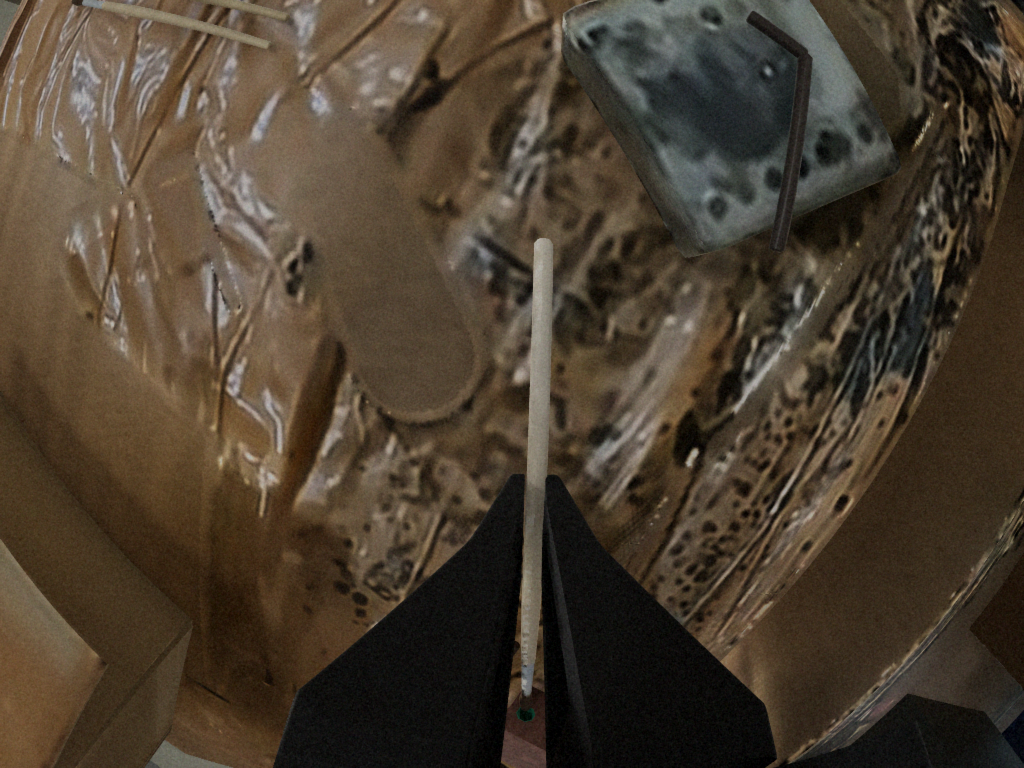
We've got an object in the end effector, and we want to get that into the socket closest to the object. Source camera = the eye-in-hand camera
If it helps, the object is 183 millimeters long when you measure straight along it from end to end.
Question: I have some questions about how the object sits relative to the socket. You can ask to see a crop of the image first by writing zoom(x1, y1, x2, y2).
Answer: zoom(490, 650, 590, 750)
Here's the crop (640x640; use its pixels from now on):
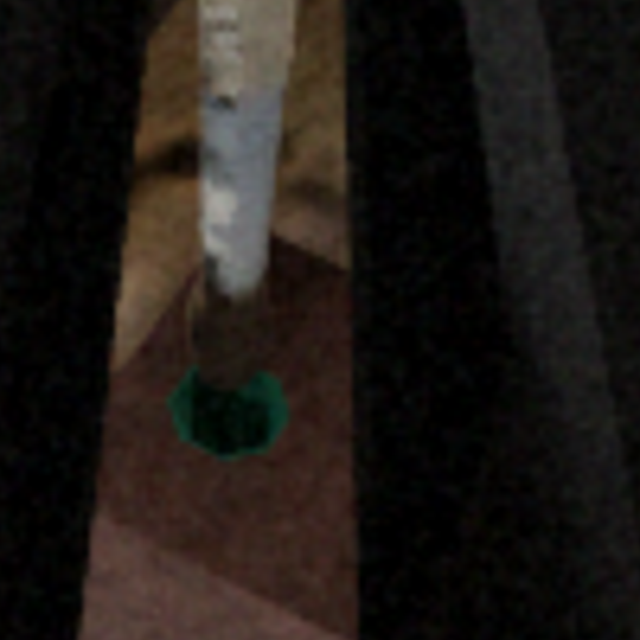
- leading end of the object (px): [227, 364]
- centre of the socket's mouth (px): [229, 409]
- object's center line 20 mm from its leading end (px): [234, 245]
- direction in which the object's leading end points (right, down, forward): [0.00, 0.88, 0.47]
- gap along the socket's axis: 1.5 mm
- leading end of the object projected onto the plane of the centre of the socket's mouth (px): [226, 372]

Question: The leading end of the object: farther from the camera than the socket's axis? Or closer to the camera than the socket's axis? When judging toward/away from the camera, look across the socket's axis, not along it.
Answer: farther
